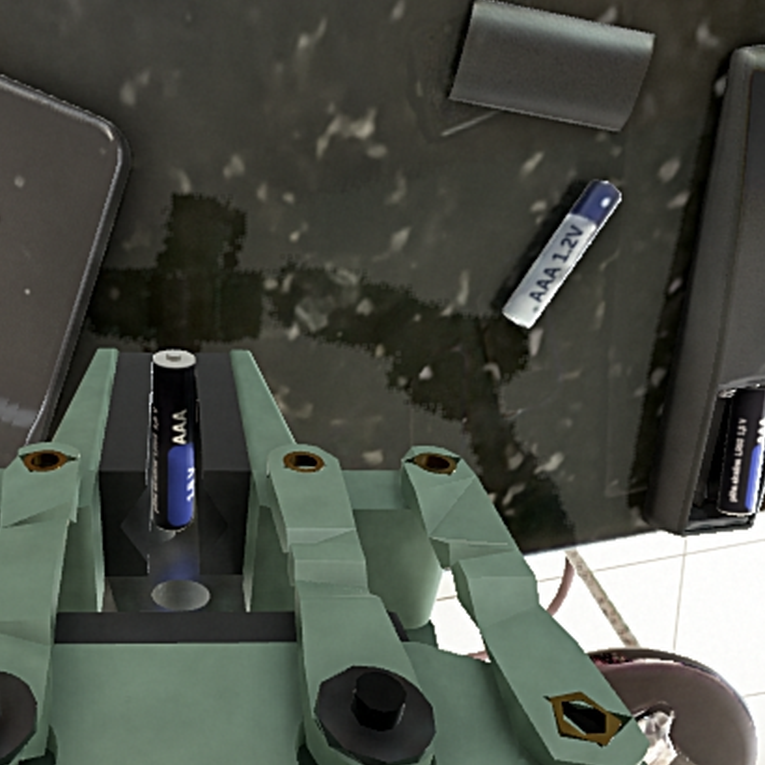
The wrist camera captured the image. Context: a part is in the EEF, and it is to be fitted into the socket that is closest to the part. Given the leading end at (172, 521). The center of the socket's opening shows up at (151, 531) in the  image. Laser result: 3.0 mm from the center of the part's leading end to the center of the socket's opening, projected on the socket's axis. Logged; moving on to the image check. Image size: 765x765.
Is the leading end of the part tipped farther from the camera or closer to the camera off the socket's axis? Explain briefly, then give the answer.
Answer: Leading end at (172, 521)
30 mm back along its center line: (173, 413)
If it were straight, that would be at (176, 405)
The difference has a component of 6.5 px closer to the camera
At about 1.28 px/mm, that's 6.5 / 1.28 = 5.1 mm
Its back end leans asin(5.1 / 30) = 10° that way, so its leading end points farther from the camera
So: farther
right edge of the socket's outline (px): (175, 532)
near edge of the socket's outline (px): (150, 543)
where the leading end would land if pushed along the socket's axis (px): (172, 532)
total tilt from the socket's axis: 10°
